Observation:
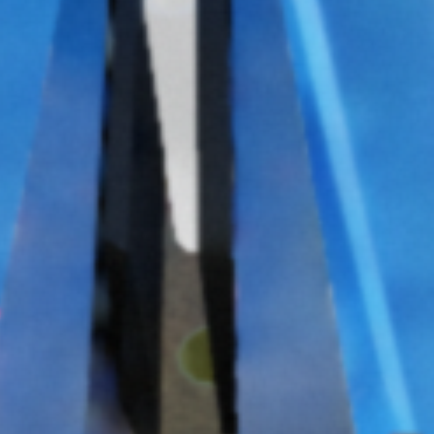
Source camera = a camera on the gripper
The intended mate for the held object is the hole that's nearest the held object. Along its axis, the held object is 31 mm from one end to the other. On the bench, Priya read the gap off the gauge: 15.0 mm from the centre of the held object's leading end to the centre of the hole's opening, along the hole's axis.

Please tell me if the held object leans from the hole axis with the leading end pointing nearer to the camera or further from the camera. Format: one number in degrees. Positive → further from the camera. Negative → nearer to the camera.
1
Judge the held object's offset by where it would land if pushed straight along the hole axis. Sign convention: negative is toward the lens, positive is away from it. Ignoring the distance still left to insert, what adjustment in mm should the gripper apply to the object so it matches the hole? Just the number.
-3
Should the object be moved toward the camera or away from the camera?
toward the camera
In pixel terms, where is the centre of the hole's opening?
(218, 354)
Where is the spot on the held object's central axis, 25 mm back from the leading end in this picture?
(181, 44)
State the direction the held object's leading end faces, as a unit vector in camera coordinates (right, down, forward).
[0.07, 0.82, 0.56]
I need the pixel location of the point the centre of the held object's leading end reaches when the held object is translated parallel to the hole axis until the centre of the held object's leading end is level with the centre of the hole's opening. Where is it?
(216, 332)
